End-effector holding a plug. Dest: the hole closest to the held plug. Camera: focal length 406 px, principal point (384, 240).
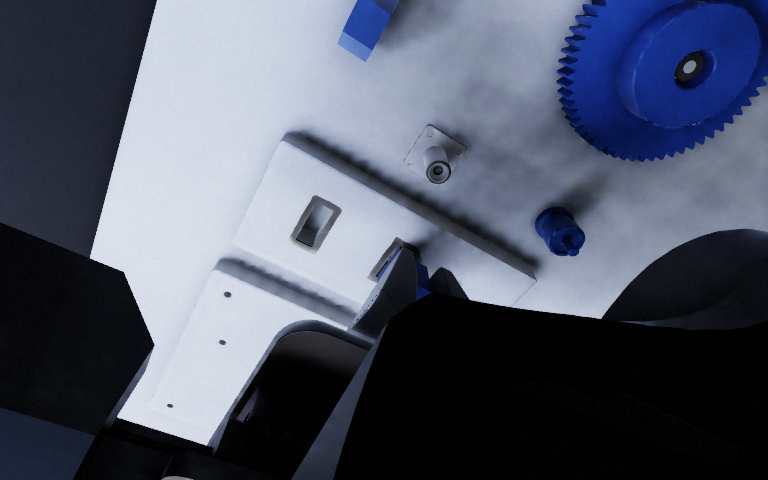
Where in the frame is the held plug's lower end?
(396, 265)

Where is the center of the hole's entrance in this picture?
(396, 265)

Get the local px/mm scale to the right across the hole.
2.4

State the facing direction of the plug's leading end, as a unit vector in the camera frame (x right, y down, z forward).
[-0.01, -0.48, 0.88]

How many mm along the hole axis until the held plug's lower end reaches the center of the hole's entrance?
2 mm

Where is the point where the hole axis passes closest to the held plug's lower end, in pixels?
(397, 269)

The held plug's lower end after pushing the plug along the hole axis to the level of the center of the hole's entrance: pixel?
(396, 261)

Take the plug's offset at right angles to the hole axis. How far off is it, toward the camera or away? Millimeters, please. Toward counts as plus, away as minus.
+2 mm
